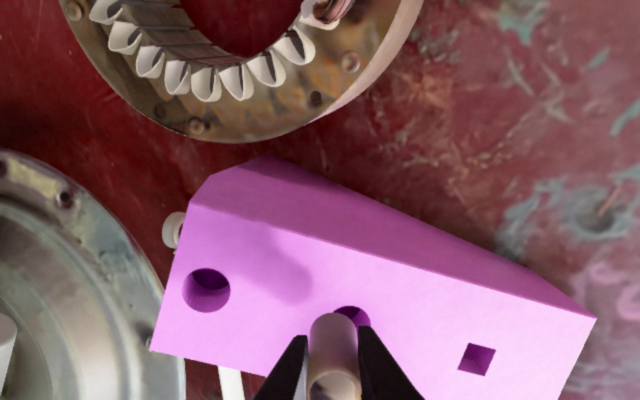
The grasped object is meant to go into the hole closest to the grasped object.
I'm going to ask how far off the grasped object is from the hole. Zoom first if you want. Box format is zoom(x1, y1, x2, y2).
zoom(200, 190, 410, 400)
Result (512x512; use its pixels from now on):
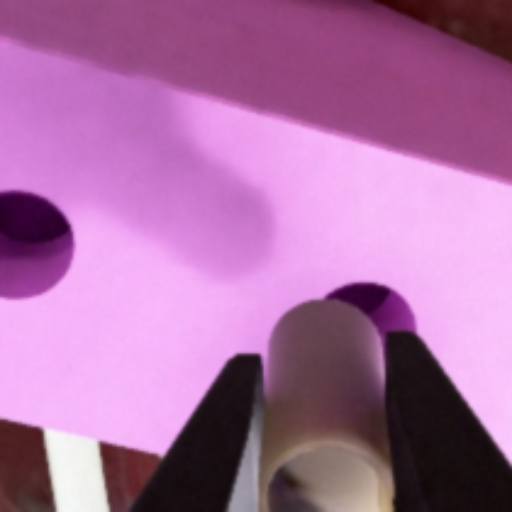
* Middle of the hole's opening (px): (361, 333)
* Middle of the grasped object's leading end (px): (324, 350)
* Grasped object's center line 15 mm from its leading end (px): (325, 425)
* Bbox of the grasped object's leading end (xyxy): [267, 297, 381, 400]
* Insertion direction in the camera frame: [-0.09, -0.24, 0.97]
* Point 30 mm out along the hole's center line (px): (404, 481)
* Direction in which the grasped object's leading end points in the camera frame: [0.02, -0.23, 0.97]
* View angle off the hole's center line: 30 deg
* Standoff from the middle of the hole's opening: 13.4 mm
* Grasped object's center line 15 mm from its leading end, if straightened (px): (341, 426)
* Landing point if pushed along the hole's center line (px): (312, 295)

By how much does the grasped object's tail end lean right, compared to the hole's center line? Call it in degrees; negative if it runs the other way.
-6

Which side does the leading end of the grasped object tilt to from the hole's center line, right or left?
Right

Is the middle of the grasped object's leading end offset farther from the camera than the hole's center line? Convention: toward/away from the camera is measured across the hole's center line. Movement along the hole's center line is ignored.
No
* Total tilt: 7 deg
